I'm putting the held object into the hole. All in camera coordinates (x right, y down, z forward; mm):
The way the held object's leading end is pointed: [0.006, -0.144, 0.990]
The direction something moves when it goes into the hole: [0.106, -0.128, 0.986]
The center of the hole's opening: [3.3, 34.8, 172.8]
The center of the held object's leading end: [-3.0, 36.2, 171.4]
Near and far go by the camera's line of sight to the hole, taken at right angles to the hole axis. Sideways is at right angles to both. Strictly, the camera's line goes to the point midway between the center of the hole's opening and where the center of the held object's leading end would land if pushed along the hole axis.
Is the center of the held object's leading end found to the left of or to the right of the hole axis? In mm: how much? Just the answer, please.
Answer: 5 mm left
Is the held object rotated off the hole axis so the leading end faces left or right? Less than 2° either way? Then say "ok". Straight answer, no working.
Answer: left
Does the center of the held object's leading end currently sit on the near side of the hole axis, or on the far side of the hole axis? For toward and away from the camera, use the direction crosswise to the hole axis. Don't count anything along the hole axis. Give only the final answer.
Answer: far side
